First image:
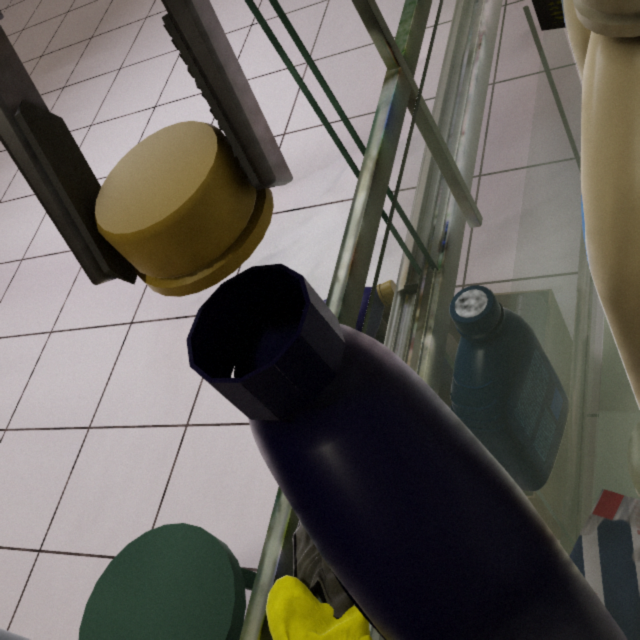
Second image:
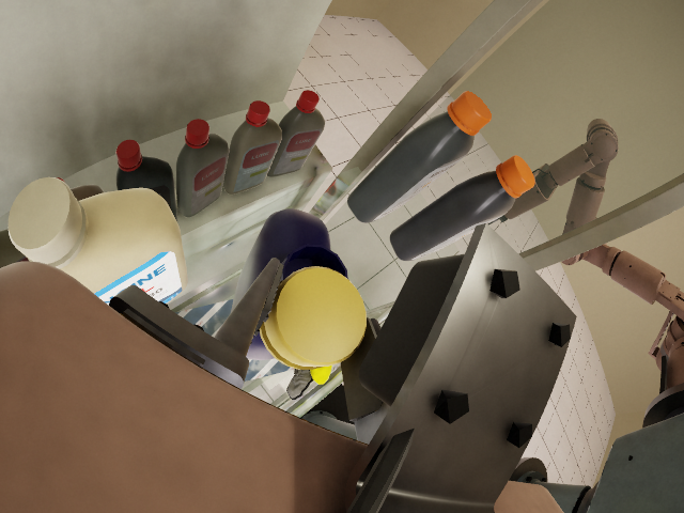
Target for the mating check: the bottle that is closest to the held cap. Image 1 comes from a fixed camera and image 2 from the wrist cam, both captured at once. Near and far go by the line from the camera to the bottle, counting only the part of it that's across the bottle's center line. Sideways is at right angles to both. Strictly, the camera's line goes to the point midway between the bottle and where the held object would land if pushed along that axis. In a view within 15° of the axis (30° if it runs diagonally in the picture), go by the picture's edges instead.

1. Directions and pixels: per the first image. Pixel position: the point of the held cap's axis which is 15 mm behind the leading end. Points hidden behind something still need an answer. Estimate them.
(175, 198)

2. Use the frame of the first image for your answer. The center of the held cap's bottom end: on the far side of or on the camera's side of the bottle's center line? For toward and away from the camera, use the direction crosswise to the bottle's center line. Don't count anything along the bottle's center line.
far side

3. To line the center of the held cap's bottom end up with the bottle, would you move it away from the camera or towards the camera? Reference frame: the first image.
towards

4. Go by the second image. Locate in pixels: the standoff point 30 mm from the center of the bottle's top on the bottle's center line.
(339, 259)

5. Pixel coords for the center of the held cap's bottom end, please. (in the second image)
(304, 322)

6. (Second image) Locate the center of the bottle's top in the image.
(316, 277)

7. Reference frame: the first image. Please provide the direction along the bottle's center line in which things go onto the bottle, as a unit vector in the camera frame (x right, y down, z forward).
[0.46, 0.55, 0.70]

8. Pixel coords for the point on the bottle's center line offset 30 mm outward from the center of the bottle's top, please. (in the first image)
(183, 255)

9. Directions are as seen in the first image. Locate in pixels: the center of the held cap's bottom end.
(205, 232)

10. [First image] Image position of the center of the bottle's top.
(246, 320)

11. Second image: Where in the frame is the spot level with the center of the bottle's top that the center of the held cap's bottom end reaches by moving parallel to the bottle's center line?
(297, 325)

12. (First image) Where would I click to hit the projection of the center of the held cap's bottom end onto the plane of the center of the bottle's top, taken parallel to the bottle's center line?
(226, 255)

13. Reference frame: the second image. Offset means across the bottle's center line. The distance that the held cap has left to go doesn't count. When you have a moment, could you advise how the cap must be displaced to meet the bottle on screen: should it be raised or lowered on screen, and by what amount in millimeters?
Raised, 27.8 mm

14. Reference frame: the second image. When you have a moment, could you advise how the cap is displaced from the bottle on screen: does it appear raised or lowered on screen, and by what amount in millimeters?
Lowered, 27.8 mm
